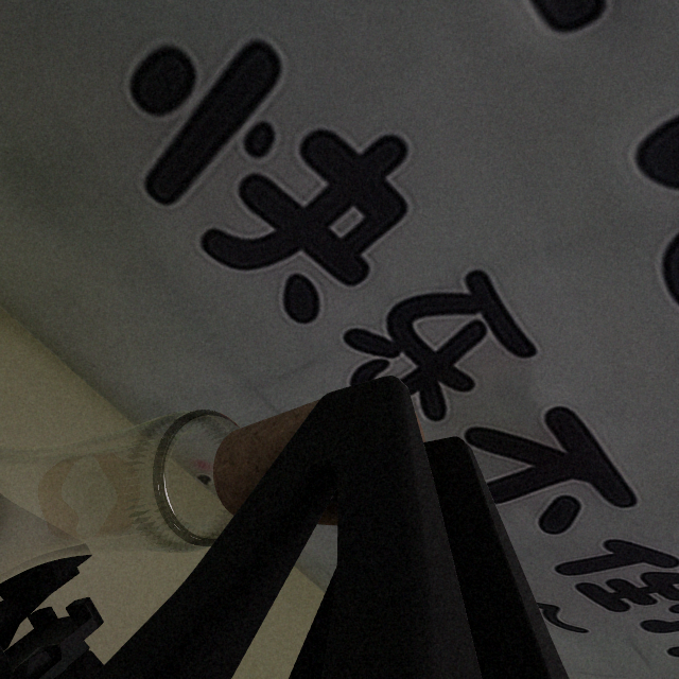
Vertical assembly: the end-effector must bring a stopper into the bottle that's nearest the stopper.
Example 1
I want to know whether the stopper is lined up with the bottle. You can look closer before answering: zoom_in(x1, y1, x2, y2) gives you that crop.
zoom_in(90, 360, 300, 570)
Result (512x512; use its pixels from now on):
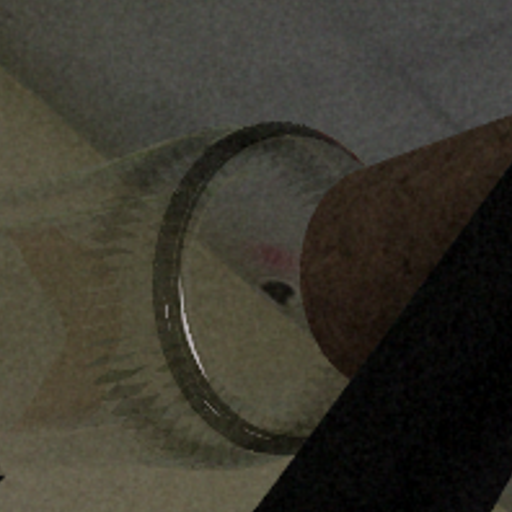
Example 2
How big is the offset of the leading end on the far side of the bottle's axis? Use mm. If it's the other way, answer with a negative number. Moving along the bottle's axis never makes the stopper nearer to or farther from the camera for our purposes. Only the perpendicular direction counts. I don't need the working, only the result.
-4
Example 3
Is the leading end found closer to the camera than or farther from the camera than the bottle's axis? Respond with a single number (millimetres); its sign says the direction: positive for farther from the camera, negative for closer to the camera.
-4
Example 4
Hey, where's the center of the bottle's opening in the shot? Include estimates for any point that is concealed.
(302, 281)
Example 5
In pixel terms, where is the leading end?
(377, 277)
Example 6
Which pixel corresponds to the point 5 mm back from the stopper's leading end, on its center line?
(423, 270)
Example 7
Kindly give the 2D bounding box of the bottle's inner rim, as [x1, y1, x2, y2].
[194, 152, 396, 415]
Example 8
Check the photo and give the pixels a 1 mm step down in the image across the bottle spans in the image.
12.1
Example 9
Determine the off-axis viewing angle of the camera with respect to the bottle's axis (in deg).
40
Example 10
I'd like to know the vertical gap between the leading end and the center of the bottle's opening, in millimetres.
13
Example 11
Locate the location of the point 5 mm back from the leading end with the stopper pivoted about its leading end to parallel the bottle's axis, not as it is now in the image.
(423, 270)
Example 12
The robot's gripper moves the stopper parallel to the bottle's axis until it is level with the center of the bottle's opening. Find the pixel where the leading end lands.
(268, 294)
